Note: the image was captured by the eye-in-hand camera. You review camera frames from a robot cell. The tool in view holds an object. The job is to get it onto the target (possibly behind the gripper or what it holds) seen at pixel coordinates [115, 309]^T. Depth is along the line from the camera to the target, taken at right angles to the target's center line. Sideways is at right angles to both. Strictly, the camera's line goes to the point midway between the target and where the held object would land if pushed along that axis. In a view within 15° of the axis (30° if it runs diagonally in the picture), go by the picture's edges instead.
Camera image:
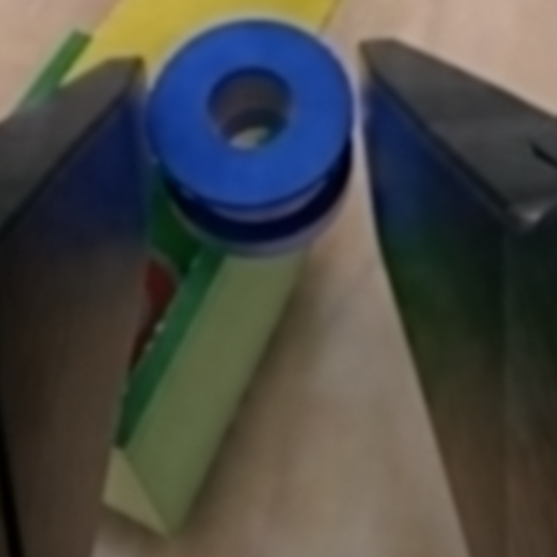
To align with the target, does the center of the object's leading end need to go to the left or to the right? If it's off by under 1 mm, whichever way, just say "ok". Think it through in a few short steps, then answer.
Lower end at (259, 165), target at (115, 309)
Gap along the axis ≈ 31.3 mm
Pushed straight on, it lands at (279, 291)
Its miss has a component of 163.4 px to the right
Scale that way ≈ 7.99 px/mm
Offset = 163.4 / 7.99 = 20.5 mm
Answer: left
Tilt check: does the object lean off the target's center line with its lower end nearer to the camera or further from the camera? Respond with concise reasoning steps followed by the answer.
If it were straight, the object would be seen about 30° from end-on
It's seen about 24° from end-on
Its top leans 30 - 24 = 6° nearer to the camera, so its lower end points further from the camera
Answer: further
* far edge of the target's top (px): (99, 243)
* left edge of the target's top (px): (41, 337)
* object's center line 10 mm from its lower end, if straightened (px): (251, 114)
